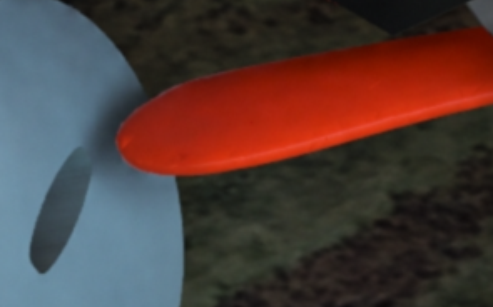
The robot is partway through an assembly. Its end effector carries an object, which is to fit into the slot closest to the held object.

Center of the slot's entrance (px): (61, 209)
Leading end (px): (116, 141)
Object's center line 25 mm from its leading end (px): (286, 106)
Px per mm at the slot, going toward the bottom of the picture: 7.1
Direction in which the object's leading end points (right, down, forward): [-0.93, 0.19, 0.32]
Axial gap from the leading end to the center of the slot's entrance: 7 mm
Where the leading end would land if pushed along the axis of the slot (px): (74, 149)
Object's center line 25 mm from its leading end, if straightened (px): (266, 111)
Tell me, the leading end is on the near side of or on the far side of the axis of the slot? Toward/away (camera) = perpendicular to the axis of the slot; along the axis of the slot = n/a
Far side
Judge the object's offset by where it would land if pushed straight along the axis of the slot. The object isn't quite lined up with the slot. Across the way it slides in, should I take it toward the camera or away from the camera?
toward
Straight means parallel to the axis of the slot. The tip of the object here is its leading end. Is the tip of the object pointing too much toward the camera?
Yes
